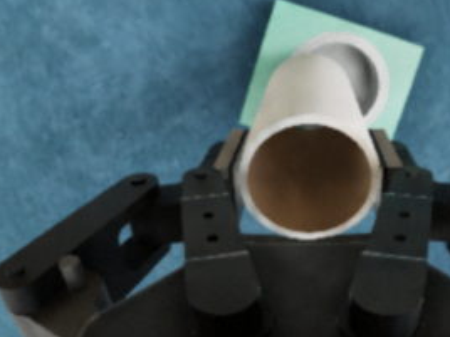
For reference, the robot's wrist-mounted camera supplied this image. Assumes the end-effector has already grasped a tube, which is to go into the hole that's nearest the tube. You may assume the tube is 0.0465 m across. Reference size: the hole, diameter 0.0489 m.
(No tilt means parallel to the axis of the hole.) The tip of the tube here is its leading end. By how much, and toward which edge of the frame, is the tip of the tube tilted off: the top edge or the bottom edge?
5° toward the top edge

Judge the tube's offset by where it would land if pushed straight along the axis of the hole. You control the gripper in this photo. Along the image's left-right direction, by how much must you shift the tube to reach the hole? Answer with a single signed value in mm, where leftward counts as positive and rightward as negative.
-15.6 mm

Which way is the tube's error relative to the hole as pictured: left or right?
Left

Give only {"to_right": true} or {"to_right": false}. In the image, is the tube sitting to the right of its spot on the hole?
{"to_right": false}

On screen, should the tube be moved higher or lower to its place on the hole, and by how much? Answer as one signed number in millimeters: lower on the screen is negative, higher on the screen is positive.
+4.0 mm

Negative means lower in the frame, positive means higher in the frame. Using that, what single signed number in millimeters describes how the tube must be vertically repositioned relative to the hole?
+4.0 mm
